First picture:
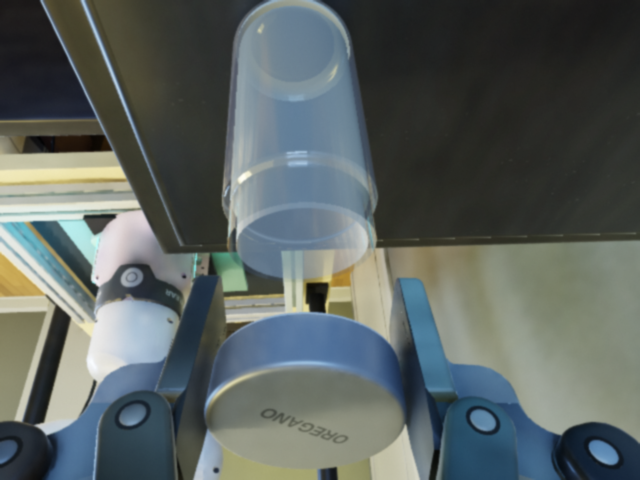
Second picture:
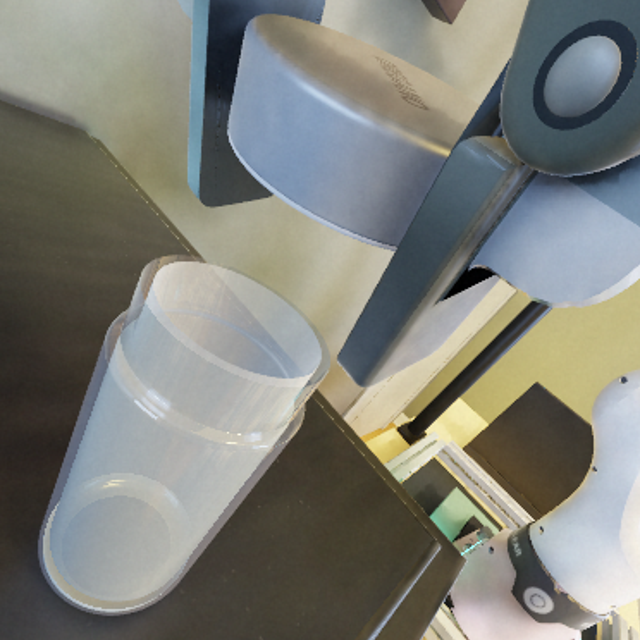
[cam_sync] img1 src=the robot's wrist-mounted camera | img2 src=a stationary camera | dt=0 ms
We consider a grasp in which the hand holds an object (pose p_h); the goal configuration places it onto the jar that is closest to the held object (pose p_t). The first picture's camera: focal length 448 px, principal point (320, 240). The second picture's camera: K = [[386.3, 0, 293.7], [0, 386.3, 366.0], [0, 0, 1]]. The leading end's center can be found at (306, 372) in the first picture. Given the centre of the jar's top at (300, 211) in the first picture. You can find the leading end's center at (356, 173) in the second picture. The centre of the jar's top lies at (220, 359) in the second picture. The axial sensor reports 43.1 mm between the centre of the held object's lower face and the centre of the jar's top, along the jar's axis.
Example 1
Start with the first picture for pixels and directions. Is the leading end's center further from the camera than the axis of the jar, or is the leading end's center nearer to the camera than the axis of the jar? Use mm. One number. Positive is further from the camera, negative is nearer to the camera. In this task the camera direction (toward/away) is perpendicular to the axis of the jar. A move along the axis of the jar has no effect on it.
7.8
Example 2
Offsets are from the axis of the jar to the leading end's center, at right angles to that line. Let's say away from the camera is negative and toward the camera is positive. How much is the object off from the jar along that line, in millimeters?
-7.8 mm
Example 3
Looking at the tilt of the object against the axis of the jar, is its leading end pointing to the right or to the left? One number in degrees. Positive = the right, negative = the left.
3
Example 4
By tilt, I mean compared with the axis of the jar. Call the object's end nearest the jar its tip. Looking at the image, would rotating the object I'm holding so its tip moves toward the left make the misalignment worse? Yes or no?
No
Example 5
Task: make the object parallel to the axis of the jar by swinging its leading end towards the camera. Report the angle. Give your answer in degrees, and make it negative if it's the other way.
18
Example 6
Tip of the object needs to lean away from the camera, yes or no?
No
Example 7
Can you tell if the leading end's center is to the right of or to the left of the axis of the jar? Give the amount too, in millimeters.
Left, 0.2 mm
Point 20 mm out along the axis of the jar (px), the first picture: (303, 273)
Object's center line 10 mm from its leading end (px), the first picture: (306, 410)
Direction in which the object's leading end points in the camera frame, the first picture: [-0.01, -0.63, 0.77]
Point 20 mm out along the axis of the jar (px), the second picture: (263, 281)
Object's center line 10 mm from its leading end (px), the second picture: (385, 109)
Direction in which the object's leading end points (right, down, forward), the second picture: [-0.32, 0.61, 0.72]
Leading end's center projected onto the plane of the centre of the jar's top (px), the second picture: (247, 356)
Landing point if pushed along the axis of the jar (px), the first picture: (300, 227)
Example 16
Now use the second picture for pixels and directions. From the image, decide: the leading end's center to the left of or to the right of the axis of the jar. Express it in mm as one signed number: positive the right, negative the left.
4.7
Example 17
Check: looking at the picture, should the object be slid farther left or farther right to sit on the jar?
Farther left
